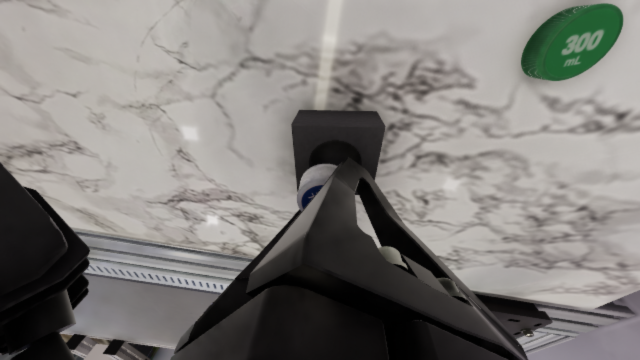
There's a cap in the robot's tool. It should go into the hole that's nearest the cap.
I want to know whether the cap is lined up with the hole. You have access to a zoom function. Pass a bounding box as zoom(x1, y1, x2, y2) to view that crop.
zoom(260, 90, 390, 220)
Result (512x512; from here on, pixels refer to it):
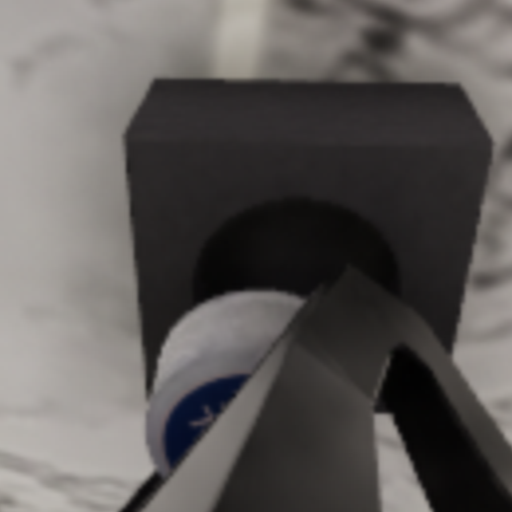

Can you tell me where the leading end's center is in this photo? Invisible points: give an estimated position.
(261, 378)

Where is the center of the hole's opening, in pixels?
(295, 294)

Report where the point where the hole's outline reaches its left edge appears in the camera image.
(192, 290)

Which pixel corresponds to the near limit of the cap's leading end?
(264, 289)

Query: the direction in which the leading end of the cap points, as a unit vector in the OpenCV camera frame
[0.08, -0.58, 0.81]

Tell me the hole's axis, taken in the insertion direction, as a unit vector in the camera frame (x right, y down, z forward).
[0.07, -0.58, 0.81]

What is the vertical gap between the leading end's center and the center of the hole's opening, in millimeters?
11.2 mm

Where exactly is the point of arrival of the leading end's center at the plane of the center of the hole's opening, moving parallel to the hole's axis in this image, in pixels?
(264, 335)

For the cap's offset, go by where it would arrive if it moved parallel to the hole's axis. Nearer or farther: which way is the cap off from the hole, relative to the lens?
Farther

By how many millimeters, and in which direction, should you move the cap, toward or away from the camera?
7.9 mm toward the camera
